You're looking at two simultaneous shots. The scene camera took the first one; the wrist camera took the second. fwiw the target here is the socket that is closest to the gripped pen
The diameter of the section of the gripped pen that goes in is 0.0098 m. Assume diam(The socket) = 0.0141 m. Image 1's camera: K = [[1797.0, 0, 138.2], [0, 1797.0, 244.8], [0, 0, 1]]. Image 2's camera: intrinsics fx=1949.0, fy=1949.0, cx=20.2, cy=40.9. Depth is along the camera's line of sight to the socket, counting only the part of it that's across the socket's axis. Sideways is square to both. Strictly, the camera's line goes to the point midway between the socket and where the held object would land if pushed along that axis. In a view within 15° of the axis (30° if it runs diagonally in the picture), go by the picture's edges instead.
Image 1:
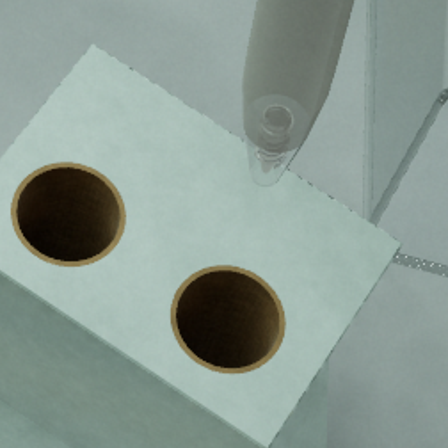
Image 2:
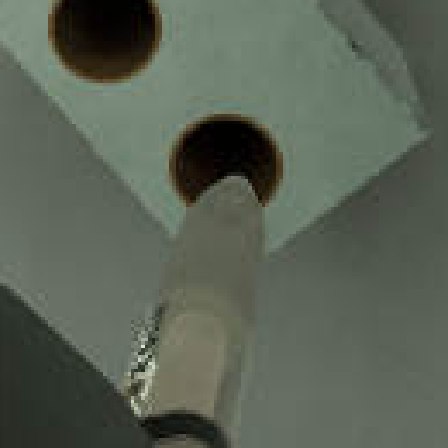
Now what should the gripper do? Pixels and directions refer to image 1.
Tilt the gripped pen's tail end 6 degrees right, pivoting on its leading end. Shift the gripped pen 4 mm right and 6 mm toward the camera. Then slide it straight in.
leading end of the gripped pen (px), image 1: (264, 175)
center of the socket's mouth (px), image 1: (228, 318)
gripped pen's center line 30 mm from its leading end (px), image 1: (297, 36)
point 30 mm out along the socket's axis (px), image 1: (275, 224)
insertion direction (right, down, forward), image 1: [-0.14, 0.41, 0.90]
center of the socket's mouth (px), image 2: (225, 167)
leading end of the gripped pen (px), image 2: (235, 188)
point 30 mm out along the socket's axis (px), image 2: (225, 243)
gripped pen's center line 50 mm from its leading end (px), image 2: (203, 315)
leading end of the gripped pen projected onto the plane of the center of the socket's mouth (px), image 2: (234, 119)
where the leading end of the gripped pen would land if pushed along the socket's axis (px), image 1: (220, 270)
